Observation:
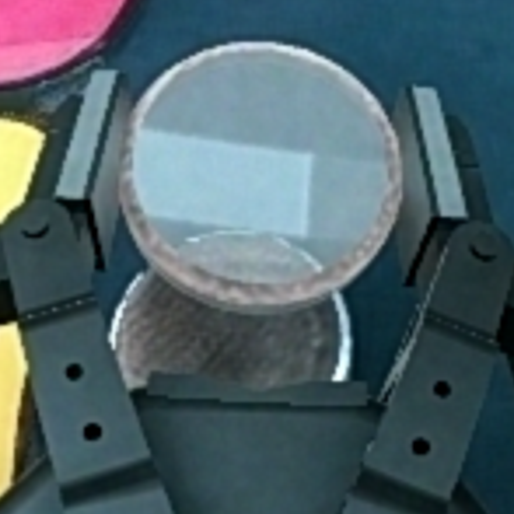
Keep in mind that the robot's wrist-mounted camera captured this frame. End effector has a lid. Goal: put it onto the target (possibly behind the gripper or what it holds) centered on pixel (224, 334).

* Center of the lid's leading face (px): (258, 178)
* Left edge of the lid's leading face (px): (124, 214)
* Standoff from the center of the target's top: 2.21 cm
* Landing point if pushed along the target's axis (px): (269, 226)

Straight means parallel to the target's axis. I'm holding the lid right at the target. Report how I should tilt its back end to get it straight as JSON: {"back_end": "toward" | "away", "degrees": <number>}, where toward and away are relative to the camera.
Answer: {"back_end": "away", "degrees": 11}

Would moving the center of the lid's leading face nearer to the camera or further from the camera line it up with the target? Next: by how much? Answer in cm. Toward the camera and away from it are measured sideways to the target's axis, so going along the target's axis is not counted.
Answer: Nearer, 2.34 cm

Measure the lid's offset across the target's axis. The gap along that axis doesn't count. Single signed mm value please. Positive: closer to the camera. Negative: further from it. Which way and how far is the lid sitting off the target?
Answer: -23.4

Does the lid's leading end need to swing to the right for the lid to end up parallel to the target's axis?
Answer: Yes

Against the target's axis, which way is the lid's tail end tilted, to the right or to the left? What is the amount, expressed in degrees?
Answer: Right, 7°
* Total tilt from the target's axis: 13°
